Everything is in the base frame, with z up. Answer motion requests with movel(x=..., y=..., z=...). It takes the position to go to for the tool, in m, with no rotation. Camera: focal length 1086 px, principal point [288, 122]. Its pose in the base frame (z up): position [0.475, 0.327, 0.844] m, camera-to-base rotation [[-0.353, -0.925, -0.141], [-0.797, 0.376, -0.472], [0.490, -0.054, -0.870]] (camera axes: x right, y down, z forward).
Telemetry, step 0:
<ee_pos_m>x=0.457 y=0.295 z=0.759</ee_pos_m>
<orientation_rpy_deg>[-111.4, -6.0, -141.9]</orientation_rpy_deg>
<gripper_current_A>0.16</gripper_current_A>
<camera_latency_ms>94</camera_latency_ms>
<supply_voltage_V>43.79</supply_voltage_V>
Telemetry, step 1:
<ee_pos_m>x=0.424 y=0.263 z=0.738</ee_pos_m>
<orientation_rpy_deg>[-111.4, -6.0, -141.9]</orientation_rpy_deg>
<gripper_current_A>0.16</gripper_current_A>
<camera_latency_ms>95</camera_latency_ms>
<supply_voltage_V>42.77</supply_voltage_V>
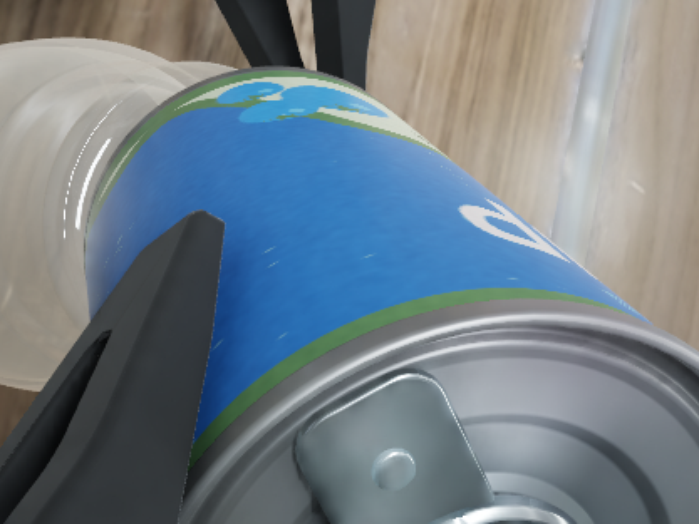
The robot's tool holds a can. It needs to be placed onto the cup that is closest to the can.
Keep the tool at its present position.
movel(x=0.424, y=0.263, z=0.738)

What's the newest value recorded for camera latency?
95 ms

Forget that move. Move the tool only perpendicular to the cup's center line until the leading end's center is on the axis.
movel(x=0.429, y=0.265, z=0.738)
